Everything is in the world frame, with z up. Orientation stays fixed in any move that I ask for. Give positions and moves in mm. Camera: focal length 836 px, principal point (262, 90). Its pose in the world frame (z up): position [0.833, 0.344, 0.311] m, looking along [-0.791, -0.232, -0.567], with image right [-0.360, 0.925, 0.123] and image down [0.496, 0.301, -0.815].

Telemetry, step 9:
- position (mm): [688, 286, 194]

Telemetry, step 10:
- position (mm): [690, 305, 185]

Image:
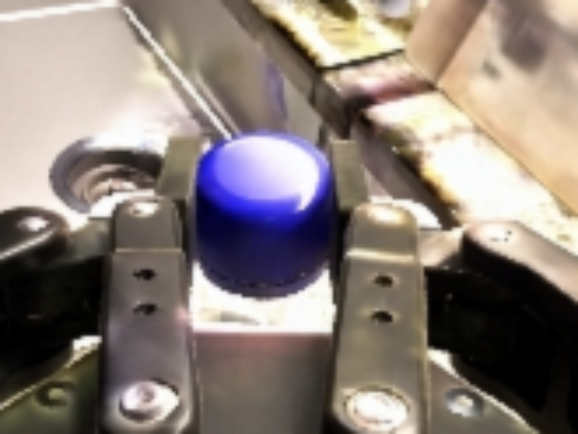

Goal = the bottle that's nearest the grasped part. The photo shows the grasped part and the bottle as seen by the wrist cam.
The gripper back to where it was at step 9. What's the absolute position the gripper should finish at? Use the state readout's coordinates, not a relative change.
[688, 286, 194]
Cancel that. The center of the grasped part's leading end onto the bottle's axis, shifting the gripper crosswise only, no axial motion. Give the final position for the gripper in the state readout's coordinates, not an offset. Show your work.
Now at [690, 305, 185]
Move by [-3, -3, 0]
x: 690 - 3 = 687
y: 305 - 3 = 302
z: 185 + 0 = 185
Final answer: [687, 302, 185]
